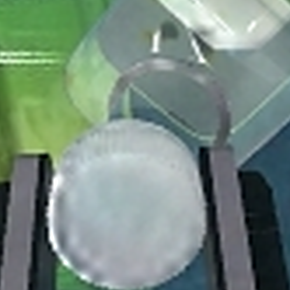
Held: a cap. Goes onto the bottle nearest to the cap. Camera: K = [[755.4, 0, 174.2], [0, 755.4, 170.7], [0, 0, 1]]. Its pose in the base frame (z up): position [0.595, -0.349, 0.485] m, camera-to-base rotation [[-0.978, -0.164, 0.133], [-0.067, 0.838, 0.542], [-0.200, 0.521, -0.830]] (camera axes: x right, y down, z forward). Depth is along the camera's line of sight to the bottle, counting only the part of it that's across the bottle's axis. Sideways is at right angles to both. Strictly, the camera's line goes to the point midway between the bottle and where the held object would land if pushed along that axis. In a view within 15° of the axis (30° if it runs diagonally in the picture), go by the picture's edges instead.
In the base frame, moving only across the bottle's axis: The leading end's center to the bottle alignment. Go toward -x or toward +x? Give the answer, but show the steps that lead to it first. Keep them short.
Move to the right ≈ 2.0 mm, along [-0.95, 0.31, 0.00]
Move further from the camera ≈ -1.2 mm, along [0.31, 0.95, 0.00]
x: 2.0 × -0.95 + -1.2 × 0.31 = -2.3 mm
Answer: -x
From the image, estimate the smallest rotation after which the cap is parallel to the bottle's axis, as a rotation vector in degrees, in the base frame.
[-7, 14, 0]
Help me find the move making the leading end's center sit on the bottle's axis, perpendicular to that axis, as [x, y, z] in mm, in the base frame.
[-2.2, -0.5, 0.0]
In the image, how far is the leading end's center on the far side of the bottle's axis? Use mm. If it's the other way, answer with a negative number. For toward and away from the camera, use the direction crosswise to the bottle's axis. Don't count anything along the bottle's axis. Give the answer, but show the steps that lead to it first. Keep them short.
Leading end at (127,186), bottle at (168,118)
Gap along the axis ≈ 32.1 mm
Pushed straight on, it lands at (159,118)
Its miss has a component of 4.0 px further from the camera
Scale that way ≈ 3.41 px/mm
Offset = 4.0 / 3.41 = 1.2 mm
Answer: 1.2
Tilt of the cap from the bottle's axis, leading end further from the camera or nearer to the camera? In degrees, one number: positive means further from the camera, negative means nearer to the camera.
11
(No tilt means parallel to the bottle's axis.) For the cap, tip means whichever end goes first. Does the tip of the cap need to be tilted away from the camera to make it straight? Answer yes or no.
no
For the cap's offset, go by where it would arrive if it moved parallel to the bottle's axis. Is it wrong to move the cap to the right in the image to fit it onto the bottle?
No
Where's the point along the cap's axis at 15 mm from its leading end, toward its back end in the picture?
(127,220)
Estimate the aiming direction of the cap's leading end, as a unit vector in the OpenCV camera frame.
[-0.05, -0.44, 0.90]
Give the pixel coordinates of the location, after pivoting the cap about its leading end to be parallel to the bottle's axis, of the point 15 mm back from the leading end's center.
(109,226)
